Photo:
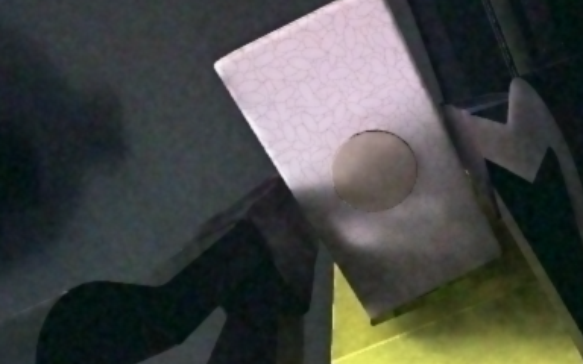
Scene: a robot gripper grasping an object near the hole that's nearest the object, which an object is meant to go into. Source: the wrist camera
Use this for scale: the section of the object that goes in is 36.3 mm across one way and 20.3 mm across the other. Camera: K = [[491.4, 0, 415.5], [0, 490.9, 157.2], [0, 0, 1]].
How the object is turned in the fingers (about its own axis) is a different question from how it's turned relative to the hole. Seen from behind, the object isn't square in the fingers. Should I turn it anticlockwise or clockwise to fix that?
clockwise
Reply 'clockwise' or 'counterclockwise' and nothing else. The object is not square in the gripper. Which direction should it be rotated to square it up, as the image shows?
clockwise
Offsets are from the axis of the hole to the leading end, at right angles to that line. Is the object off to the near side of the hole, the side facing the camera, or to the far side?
near
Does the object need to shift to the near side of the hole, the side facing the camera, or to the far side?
far
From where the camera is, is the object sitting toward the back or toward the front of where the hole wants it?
front
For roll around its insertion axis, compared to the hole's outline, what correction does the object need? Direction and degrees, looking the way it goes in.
Clockwise 7°
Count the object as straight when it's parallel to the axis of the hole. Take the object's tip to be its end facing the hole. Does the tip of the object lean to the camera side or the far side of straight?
It leans to the camera side, by 9°.
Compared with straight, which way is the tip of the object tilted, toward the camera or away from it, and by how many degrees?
Toward the camera, 9°
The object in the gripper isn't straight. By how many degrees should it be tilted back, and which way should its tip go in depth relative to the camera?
9°, tip away from the camera
